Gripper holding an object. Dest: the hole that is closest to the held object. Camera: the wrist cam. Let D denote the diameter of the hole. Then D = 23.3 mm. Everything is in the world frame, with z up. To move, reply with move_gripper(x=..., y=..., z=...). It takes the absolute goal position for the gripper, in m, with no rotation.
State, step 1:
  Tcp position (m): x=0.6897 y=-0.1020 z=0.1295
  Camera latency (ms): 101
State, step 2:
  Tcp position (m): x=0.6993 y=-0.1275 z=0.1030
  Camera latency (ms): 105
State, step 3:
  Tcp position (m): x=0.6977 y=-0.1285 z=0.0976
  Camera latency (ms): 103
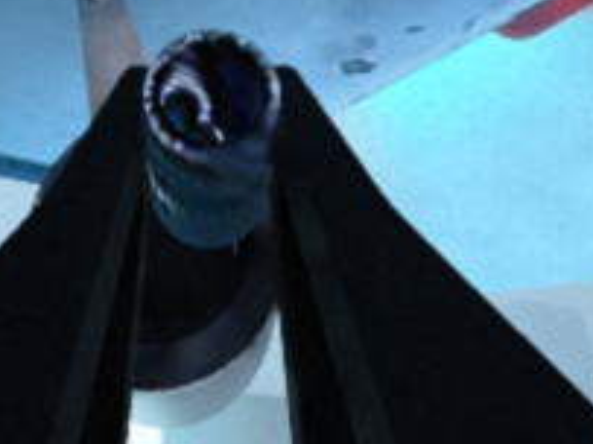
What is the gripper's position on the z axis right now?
0.0976 m
